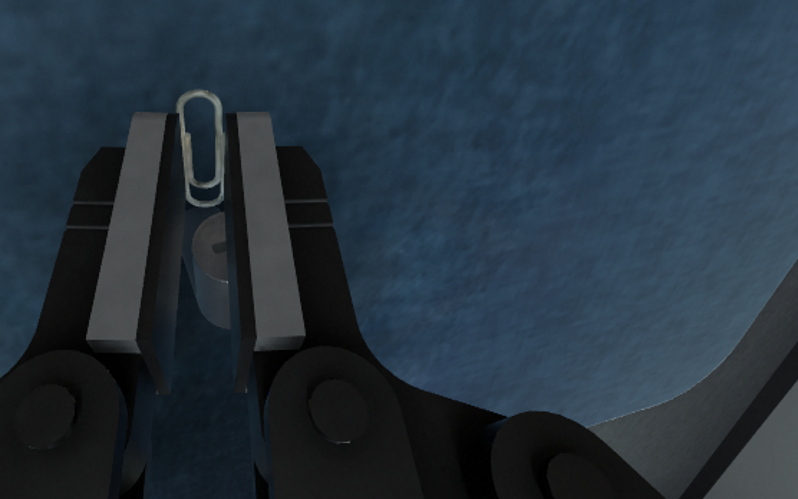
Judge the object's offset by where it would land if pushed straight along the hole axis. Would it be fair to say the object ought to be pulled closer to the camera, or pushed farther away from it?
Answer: pulled
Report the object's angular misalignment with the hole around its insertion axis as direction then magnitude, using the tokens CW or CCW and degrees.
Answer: CW 15
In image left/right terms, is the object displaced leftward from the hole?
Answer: Yes
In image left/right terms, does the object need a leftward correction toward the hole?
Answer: No
